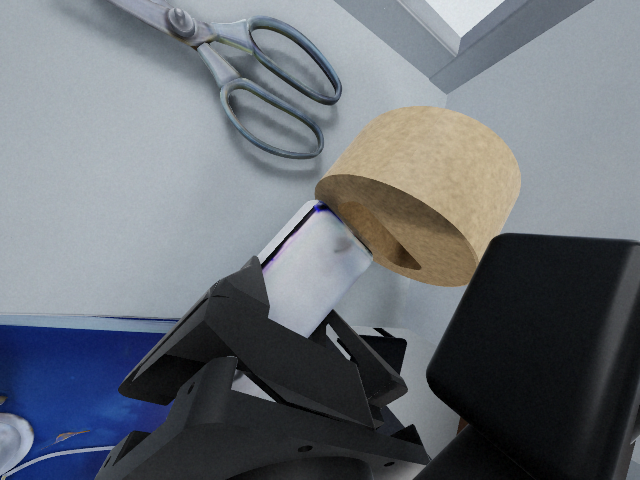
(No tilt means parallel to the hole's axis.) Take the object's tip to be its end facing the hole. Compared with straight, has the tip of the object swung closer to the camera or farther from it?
closer
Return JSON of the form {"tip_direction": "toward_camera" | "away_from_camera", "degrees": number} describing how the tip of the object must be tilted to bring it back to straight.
{"tip_direction": "away_from_camera", "degrees": 7}
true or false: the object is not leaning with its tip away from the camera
true
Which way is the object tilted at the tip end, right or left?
Right
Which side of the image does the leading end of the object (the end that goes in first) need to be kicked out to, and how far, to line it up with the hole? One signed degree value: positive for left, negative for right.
6°
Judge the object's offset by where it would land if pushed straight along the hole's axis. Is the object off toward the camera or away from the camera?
away from the camera
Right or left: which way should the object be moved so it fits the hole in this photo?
right
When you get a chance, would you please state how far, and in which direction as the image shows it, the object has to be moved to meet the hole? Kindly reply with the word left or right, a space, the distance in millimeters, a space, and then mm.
right 26.1 mm
